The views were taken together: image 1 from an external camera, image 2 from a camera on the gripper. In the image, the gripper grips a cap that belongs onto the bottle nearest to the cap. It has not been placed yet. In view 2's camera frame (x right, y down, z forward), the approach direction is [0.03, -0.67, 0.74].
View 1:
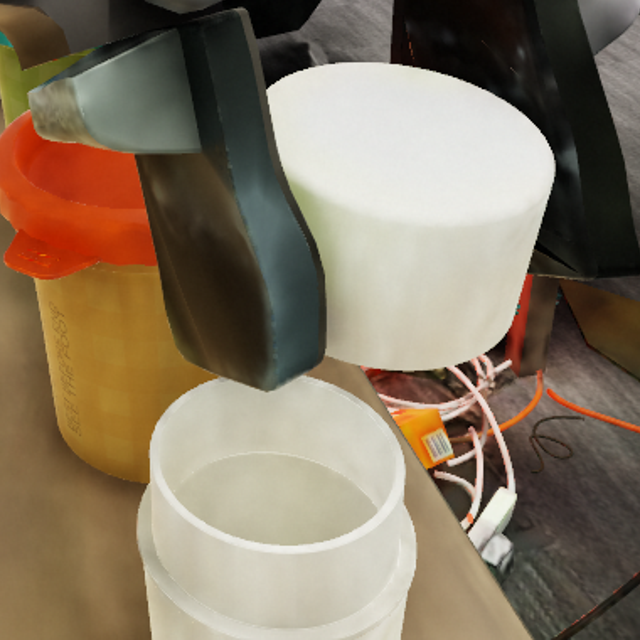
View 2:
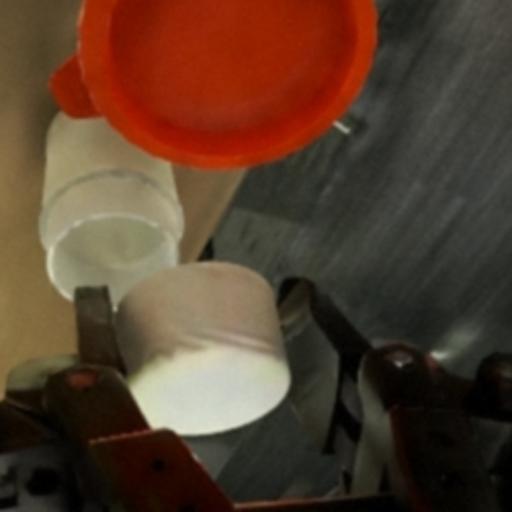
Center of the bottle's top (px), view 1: (274,452)
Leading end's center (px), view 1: (367,271)
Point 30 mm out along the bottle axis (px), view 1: (276,238)
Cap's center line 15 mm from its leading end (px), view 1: (391,166)
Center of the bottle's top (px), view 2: (113,265)
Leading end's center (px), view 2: (194,313)
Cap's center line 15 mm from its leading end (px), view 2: (205,376)
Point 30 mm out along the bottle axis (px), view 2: (117,371)
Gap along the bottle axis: 17.7 mm
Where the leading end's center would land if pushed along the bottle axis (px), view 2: (186,253)
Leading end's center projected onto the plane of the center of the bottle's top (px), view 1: (361,387)
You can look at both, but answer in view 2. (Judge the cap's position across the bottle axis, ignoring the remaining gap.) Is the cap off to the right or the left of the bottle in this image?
The right
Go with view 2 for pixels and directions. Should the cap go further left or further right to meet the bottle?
left
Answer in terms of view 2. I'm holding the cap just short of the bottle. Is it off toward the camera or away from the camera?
It's off toward the camera.
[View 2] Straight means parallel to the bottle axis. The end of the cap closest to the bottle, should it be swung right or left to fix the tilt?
It should be swung right.
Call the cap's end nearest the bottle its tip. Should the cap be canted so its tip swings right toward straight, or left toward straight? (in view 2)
Right
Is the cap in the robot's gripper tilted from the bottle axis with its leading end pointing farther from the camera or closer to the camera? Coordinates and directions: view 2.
Closer
